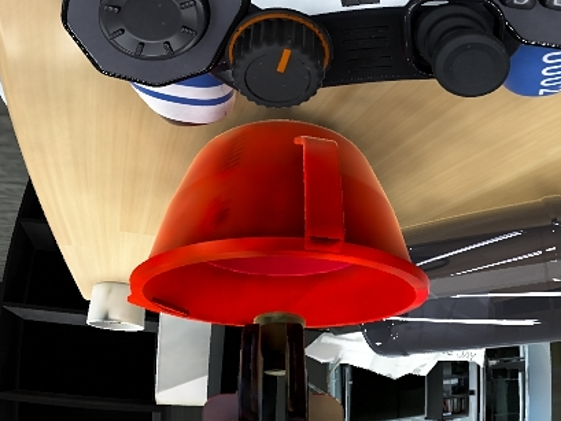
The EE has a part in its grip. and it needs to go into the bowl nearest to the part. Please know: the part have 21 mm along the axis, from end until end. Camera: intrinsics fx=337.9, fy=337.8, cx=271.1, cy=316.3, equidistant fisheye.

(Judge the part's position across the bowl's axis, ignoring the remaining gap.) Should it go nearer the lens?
No
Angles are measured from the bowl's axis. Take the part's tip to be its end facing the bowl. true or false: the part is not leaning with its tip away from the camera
false
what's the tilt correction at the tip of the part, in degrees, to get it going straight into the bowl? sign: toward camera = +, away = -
+11°
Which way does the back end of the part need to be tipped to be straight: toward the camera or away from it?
The back end needs to be tipped away from the camera.
